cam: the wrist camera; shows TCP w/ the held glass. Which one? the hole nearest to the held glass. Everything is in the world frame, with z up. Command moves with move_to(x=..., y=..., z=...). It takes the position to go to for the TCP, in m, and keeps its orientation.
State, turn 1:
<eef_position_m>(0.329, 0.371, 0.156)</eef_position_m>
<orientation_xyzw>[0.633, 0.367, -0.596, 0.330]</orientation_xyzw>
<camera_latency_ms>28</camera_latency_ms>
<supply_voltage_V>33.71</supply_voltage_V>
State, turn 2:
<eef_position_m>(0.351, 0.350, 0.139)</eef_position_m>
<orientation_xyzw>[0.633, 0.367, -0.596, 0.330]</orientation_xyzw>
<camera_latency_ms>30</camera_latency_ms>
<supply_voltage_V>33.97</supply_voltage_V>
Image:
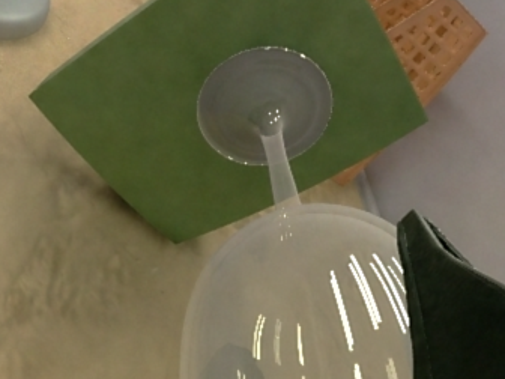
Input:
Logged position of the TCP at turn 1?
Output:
(0.329, 0.371, 0.156)
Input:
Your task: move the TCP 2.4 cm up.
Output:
move_to(x=0.351, y=0.350, z=0.163)
